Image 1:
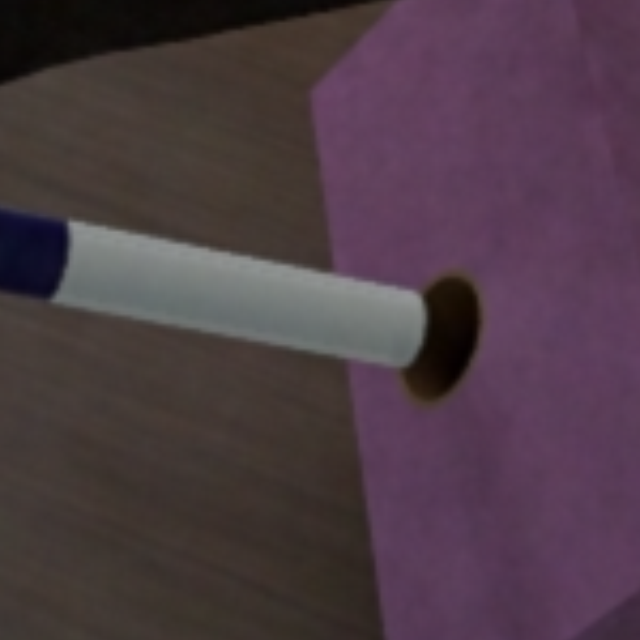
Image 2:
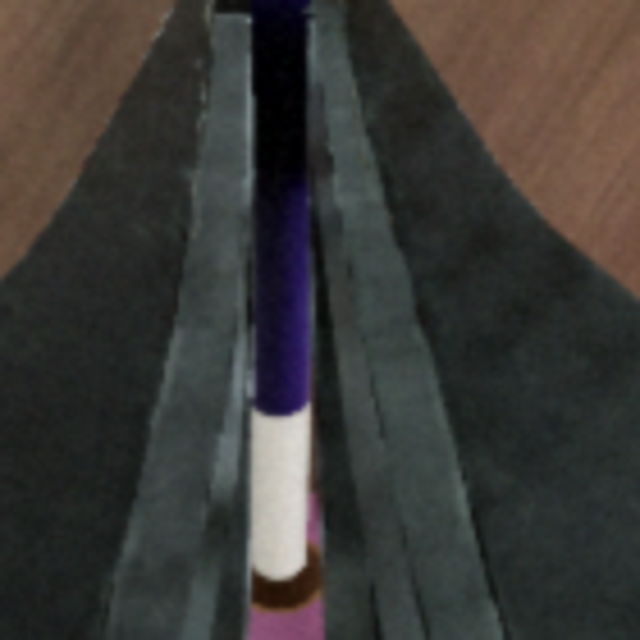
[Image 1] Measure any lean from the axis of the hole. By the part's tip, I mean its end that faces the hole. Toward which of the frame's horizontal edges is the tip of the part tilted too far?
Toward the top edge

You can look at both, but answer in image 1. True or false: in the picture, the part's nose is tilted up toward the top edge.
True

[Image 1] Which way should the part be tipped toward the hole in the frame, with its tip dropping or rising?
dropping

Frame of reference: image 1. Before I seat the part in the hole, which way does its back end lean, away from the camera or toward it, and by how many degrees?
Away from the camera, by 6 degrees.

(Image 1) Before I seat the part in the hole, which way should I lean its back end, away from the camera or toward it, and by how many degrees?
Toward the camera, by 6 degrees.
